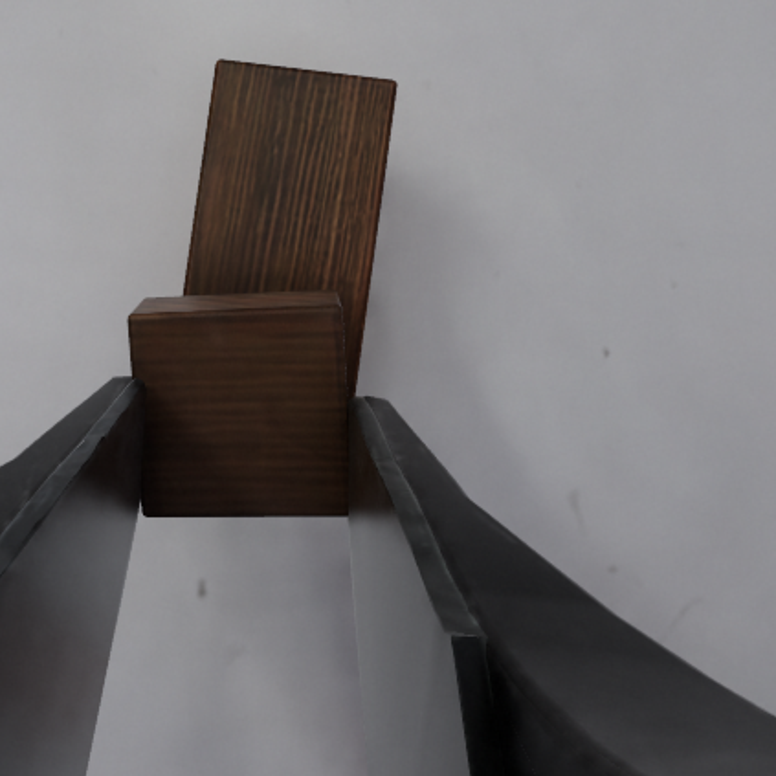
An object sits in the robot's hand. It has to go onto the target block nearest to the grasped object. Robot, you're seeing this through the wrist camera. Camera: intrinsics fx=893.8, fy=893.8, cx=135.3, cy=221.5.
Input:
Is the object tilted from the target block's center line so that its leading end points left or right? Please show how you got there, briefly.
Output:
Leading end at [243, 387]
10 mm back along its center line: [240, 406]
If it were straight, that would be at [244, 397]
The difference has a component of 4.4 px left
At about 6.97 px/mm, that's 4.4 / 6.97 = 0.6 mm
Its rear end leans asin(0.6 / 10) = 3° that way, so its leading end points right
Answer: right

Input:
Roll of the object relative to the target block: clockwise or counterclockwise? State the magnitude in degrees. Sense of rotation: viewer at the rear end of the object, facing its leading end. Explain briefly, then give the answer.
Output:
Across its leading end, its midline runs from [149, 390] to [342, 384]
Matched to the target block, that would run from [149, 371] to [341, 403]
So it's rolled about 12° counterclockwise
Answer: counterclockwise, 12°

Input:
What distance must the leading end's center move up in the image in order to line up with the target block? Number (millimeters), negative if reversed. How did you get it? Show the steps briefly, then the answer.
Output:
Leading end at [243, 387], target block at [281, 249]
Gap along the axis ≈ 6.2 mm
Pushed straight on, it lands at [243, 382]
Its miss has a component of 133.0 px down in the image
Scale that way ≈ 6.17 px/mm
Offset = 133.0 / 6.17 = 21.6 mm
Answer: 21.6

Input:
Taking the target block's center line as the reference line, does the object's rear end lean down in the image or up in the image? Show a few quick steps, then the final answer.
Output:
Leading end at [243, 387]
10 mm back along its center line: [240, 406]
If it were straight, that would be at [244, 397]
The difference has a component of 9.3 px down in the image
At about 6.97 px/mm, that's 9.3 / 6.97 = 1.3 mm
Its rear end leans asin(1.3 / 10) = 7° that way, so its leading end points up in the image
Answer: down

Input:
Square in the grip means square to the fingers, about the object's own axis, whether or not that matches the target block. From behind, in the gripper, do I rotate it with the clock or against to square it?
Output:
with

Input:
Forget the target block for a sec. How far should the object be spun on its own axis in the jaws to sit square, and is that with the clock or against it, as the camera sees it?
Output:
5 degrees with the clock

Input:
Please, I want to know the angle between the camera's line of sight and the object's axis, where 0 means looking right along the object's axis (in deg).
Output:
16°
